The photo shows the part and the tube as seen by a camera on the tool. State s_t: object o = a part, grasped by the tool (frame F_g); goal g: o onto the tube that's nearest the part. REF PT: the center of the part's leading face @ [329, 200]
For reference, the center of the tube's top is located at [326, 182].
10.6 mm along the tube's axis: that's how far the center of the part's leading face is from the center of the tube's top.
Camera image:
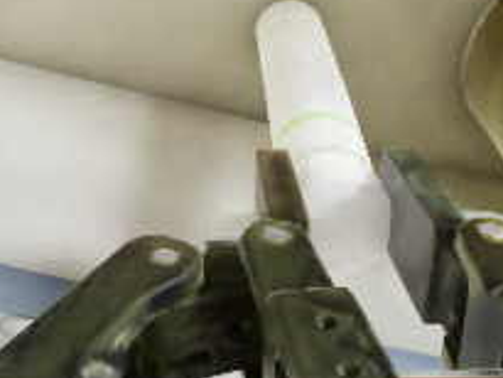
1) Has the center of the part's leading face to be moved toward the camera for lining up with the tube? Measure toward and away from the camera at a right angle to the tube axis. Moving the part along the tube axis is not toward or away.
no
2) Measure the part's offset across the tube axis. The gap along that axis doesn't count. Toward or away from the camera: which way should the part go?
Away from the camera
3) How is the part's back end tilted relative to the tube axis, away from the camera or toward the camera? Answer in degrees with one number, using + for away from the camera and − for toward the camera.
-13
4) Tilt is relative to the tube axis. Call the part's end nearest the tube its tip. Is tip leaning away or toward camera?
away
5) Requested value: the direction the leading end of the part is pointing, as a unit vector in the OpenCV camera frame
[0.01, -0.27, 0.96]
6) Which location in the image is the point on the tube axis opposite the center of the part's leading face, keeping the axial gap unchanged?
[332, 209]
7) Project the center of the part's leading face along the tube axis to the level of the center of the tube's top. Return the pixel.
[322, 174]
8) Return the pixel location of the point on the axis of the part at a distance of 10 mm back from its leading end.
[336, 218]
